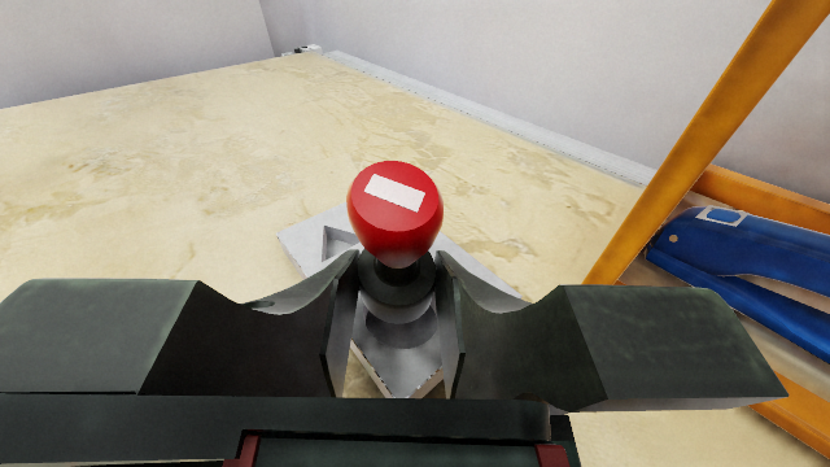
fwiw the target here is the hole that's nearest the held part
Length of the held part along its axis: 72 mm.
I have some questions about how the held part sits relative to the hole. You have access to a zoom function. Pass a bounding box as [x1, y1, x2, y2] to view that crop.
[190, 30, 510, 350]
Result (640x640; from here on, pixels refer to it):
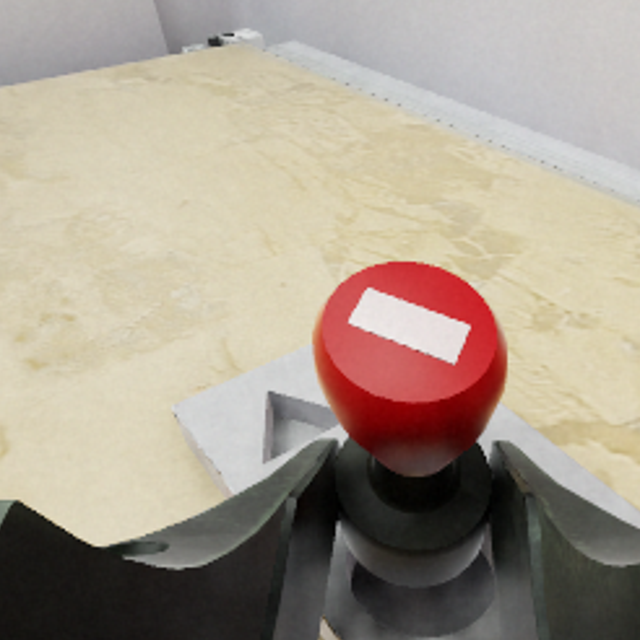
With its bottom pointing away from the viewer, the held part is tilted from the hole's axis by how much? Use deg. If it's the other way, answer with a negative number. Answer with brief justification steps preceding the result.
Bottom at (412, 514)
50 mm back along its center line: (405, 405)
If it were straight, that would be at (404, 367)
The difference has a component of 33.6 px toward the viewer
At about 3.45 px/mm, that's 33.6 / 3.45 = 9.7 mm
Its rear end leans asin(9.7 / 50) = 11° that way, so its bottom points away from the viewer
Answer: +11
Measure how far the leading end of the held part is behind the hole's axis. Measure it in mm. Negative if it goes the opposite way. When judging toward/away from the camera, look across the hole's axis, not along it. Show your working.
Bottom at (412, 514), hole at (422, 561)
Gap along the axis ≈ 6.8 mm
Pushed straight in, it lands at (413, 529)
Its miss has a component of 32.4 px away from the viewer
Scale that way ≈ 3.31 px/mm
Offset = 32.4 / 3.31 = 9.8 mm
Answer: +9.8
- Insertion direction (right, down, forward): [-0.01, 0.72, 0.70]
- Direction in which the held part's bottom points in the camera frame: [-0.02, 0.57, 0.82]
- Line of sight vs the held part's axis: 24 deg
